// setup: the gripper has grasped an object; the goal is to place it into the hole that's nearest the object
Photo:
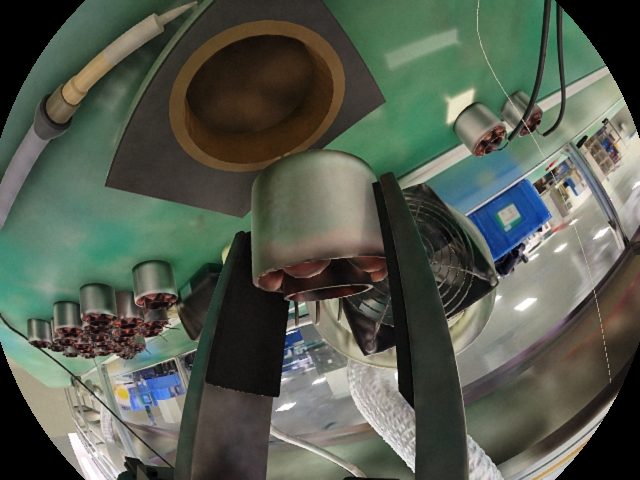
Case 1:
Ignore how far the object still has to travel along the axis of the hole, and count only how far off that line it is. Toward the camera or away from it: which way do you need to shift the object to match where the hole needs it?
Toward

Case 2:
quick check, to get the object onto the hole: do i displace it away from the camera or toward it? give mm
toward the camera, 28.6 mm

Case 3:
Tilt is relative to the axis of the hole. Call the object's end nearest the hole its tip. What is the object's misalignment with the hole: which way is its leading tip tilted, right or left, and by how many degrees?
Right, 15 degrees

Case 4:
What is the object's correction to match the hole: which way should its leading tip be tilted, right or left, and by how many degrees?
Left, 15 degrees

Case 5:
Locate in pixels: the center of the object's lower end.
[314, 191]

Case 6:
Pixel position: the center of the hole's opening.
[262, 108]

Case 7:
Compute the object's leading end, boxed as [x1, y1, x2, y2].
[251, 147, 375, 220]

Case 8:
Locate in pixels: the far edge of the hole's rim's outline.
[285, 153]

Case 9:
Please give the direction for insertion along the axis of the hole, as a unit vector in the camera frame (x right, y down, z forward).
[-0.39, -0.85, 0.35]

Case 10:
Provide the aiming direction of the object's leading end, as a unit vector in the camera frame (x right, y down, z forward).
[-0.13, -0.92, 0.37]

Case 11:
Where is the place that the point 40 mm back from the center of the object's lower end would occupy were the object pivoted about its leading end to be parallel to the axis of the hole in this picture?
[364, 294]

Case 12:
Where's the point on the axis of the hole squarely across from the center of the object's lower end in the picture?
[279, 145]

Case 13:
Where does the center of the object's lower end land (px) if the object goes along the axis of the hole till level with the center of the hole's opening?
[296, 155]
